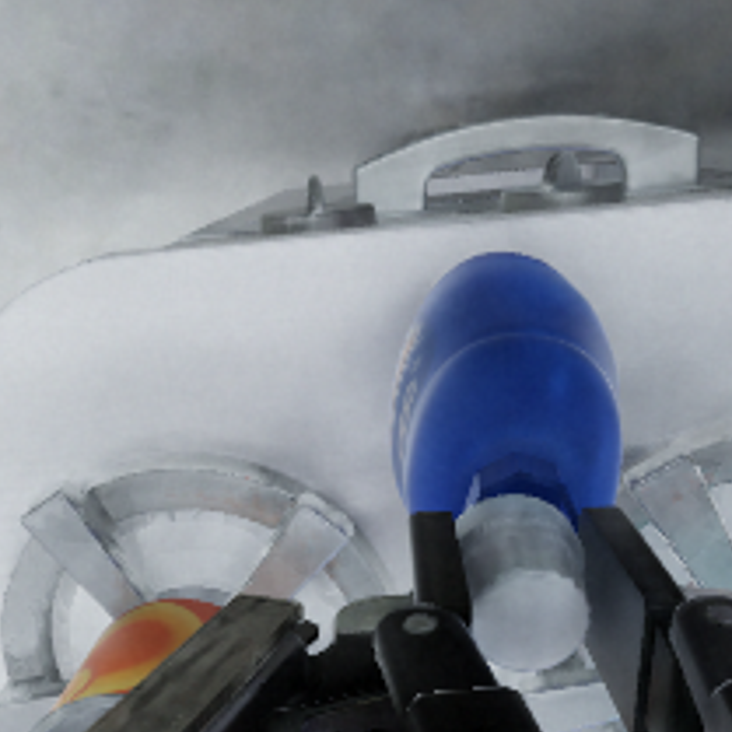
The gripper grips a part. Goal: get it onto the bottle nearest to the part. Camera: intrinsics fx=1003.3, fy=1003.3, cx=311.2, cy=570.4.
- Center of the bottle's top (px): [522, 523]
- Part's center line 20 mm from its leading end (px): [526, 612]
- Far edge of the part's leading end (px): [519, 617]
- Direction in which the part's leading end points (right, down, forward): [0.03, -0.44, 0.90]
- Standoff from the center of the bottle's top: 0.0030 m
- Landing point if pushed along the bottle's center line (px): [506, 551]

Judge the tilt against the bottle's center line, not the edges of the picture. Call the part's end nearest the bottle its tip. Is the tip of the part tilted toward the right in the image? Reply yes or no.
no

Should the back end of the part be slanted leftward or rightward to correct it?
It should be slanted leftward.

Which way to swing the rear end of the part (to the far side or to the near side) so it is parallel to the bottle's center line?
Near side

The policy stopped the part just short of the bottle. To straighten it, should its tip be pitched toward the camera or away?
Its tip should be pitched away from the camera.

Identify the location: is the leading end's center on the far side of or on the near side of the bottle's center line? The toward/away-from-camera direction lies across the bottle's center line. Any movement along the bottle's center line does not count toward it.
Far side

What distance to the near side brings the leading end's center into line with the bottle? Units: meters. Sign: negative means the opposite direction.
+0.0048
